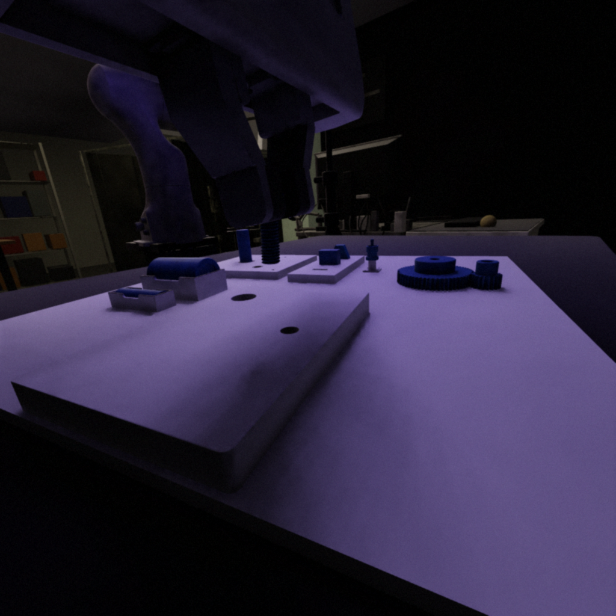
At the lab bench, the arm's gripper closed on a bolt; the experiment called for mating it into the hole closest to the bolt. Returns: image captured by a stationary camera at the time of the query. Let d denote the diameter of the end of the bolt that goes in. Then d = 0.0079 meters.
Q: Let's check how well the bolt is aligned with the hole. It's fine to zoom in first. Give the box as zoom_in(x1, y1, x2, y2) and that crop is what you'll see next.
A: zoom_in(180, 190, 390, 400)
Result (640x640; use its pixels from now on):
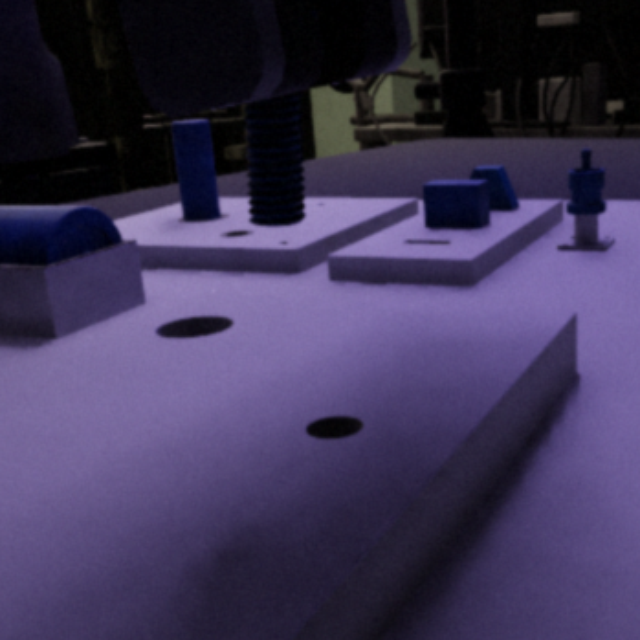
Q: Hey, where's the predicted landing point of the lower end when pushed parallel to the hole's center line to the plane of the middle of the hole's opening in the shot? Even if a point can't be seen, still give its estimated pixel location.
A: (300, 442)
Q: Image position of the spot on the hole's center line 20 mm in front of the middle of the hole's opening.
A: (323, 305)
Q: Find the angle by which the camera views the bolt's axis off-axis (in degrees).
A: 77
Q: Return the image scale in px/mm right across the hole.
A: 6.3
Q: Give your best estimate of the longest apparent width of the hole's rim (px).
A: 56
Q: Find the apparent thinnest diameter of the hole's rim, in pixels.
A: 21
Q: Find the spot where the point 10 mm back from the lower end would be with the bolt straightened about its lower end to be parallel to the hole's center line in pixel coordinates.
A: (270, 148)
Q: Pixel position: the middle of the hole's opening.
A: (334, 426)
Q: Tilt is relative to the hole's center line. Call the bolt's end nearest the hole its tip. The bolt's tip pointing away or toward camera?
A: away
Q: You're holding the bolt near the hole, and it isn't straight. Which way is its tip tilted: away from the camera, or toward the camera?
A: away
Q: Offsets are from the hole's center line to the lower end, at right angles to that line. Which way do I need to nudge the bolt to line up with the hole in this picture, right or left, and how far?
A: Right, 5.6 mm
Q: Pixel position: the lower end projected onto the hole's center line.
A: (315, 212)
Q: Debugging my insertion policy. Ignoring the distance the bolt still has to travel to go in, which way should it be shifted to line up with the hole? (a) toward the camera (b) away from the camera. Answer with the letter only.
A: b
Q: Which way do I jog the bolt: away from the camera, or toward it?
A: away
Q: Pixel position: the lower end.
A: (277, 220)
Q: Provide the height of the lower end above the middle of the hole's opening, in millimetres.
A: 34.1
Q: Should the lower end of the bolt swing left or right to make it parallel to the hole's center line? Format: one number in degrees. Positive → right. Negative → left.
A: 4
